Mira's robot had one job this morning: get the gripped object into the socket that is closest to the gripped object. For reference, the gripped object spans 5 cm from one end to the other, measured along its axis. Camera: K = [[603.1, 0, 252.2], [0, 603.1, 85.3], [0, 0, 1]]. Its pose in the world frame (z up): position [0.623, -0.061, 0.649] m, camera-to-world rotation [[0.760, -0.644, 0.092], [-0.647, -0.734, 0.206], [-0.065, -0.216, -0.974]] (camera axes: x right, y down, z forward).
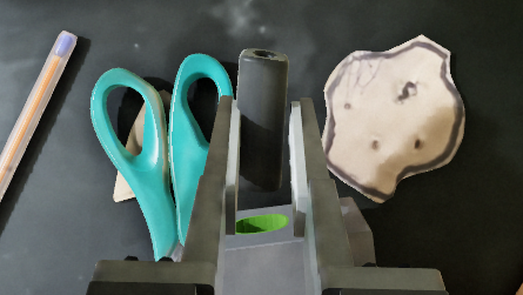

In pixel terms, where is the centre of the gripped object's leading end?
(255, 181)
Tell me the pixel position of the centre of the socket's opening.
(259, 223)
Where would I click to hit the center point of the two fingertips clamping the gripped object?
(265, 119)
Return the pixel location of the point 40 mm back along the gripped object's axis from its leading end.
(263, 79)
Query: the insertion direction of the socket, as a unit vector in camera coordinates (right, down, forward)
[0.13, 0.99, 0.10]
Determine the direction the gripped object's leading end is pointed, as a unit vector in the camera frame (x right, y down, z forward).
[-0.07, 0.94, 0.33]
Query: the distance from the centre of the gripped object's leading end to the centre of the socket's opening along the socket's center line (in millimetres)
17.8 mm
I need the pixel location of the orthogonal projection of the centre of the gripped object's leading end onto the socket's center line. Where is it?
(253, 178)
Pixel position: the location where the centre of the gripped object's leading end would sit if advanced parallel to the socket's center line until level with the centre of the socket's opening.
(262, 228)
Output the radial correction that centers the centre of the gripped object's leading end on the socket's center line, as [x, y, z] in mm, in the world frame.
[0.3, 2.0, -5.3]
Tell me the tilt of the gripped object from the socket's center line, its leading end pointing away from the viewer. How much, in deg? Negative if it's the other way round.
14
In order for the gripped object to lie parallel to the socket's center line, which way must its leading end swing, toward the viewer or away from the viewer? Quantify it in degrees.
Toward, 14°
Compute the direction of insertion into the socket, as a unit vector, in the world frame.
[-0.53, -0.79, -0.32]
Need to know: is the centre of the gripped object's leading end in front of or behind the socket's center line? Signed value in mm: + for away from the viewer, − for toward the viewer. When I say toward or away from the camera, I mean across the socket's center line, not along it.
-5.7
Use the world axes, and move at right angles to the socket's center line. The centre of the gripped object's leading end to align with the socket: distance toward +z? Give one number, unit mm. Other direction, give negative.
-5.3
